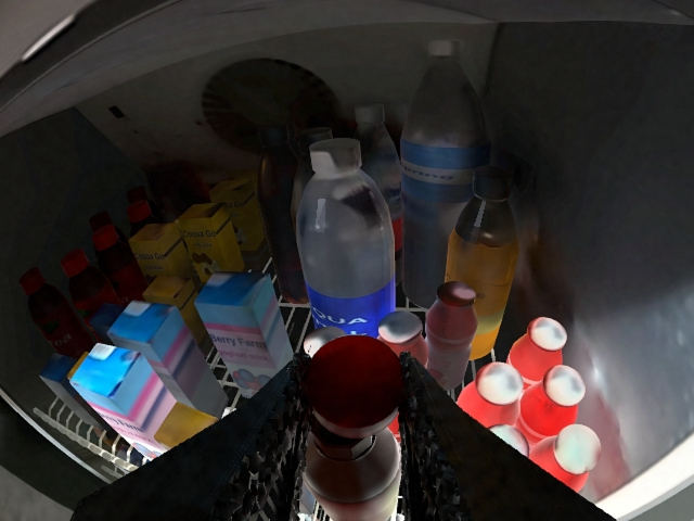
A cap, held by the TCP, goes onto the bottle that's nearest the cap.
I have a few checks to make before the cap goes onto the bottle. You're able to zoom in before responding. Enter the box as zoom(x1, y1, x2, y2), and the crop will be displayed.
zoom(300, 280, 490, 470)
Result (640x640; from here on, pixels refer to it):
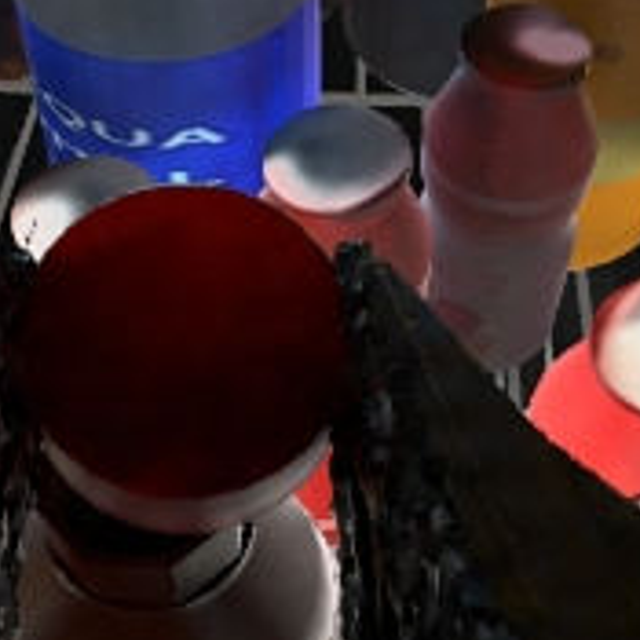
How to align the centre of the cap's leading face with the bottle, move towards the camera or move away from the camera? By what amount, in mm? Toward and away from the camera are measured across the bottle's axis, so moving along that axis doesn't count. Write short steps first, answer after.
Lower end at [187, 378], bottle at [137, 475]
Gap along the axis ≈ 24.1 mm
Pushed straight on, it lands at [202, 488]
Its miss has a component of 24.1 px towards the camera
Scale that way ≈ 7.47 px/mm
Offset = 24.1 / 7.47 = 3.2 mm
Answer: Away, 3.2 mm
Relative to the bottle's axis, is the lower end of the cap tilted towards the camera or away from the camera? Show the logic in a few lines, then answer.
Lower end at [187, 378]
10 mm back along its center line: [185, 350]
If it were straight, that would be at [179, 319]
The difference has a component of 28.5 px towards the camera
At about 8.97 px/mm, that's 28.5 / 8.97 = 3.2 mm
Its rear end leans asin(3.2 / 10) = 19° that way, so its lower end points away from the camera
Answer: Away
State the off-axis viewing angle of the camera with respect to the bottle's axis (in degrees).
28°
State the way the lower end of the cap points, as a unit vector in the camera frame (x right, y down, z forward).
[0.04, 0.61, 0.79]
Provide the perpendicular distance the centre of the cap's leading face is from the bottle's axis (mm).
7.7 mm
